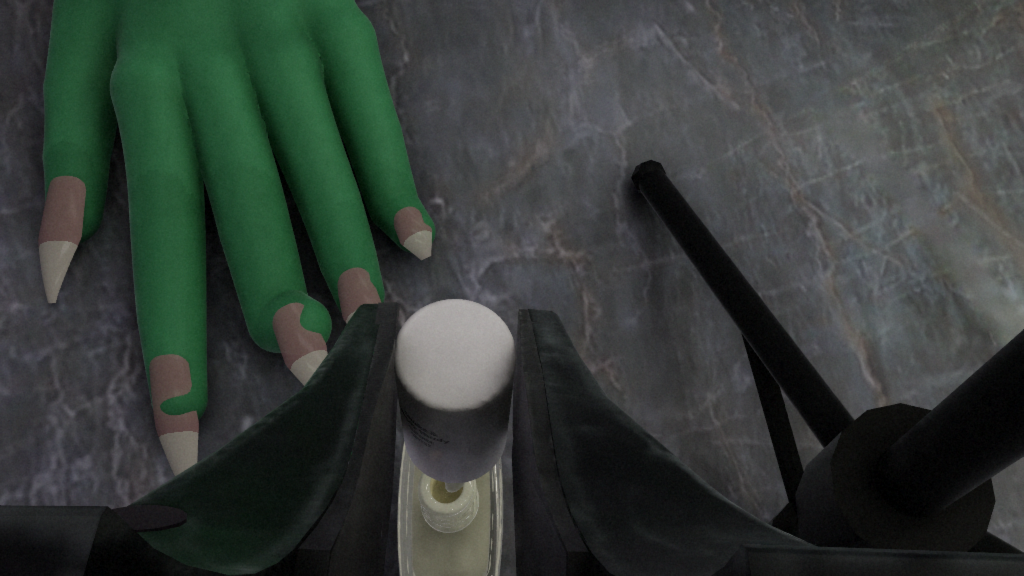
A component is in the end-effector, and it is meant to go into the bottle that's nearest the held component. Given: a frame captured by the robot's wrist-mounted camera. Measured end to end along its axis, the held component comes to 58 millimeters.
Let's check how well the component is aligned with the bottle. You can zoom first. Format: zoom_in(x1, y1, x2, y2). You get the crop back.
zoom_in(360, 406, 530, 576)
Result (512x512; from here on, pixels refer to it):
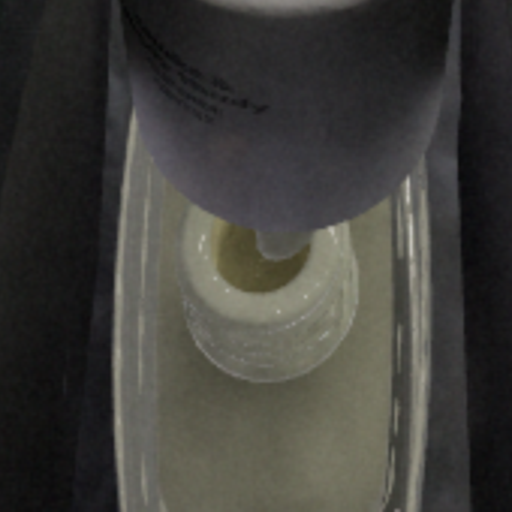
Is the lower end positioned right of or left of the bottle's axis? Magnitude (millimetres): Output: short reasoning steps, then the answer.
Lower end at (289, 238), bottle at (261, 239)
Gap along the axis ≈ 20.0 mm
Pushed straight in, it lands at (294, 318)
Its miss has a component of 35.2 px right
Scale that way ≈ 15.76 px/mm
Offset = 35.2 / 15.76 = 2.2 mm
=> Right, 2.2 mm
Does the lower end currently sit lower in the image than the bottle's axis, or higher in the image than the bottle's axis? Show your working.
Lower end at (289, 238), bottle at (261, 239)
Gap along the axis ≈ 20.0 mm
Pushed straight in, it lands at (294, 318)
Its miss has a component of 79.3 px down in the image
Scale that way ≈ 15.59 px/mm
Offset = 79.3 / 15.59 = 5.1 mm
=> Lower
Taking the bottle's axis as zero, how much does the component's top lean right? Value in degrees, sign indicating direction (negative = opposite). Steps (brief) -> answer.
Lower end at (289, 238)
30 mm back along its center line: (287, 63)
If it were straight, that would be at (278, 84)
The difference has a component of 8.7 px right
At about 20.35 px/mm, that's 8.7 / 20.35 = 0.4 mm
Its top leans asin(0.4 / 30) = 1° that way, so its lower end points left
=> 1
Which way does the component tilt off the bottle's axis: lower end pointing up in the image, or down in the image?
Down
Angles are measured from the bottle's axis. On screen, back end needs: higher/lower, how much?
Lower, 2°
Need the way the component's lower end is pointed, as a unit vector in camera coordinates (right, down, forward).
[-0.04, 0.45, 0.89]
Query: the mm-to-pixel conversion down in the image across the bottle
15.4
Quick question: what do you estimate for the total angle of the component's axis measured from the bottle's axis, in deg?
2°
